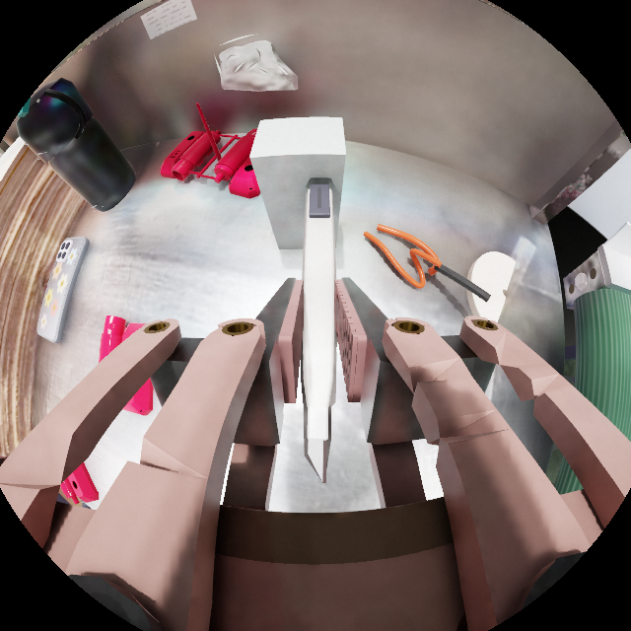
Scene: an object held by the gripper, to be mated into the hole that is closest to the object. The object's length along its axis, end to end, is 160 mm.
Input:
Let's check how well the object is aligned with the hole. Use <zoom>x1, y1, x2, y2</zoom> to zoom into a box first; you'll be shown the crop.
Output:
<zoom>260, 170, 370, 280</zoom>
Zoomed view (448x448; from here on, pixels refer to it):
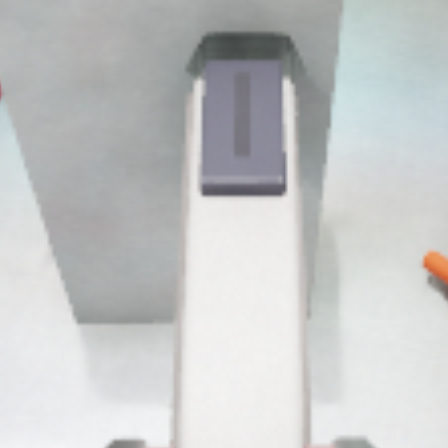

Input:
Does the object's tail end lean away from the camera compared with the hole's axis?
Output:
no

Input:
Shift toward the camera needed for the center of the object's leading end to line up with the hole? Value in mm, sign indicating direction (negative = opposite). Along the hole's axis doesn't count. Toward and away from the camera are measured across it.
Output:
0
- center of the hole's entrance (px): [245, 57]
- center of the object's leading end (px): [241, 79]
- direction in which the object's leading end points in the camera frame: [0.01, -0.93, 0.37]
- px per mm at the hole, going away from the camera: 4.2
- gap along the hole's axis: 5 mm
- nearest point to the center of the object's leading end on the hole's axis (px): [245, 78]
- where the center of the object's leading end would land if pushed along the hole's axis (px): [241, 58]
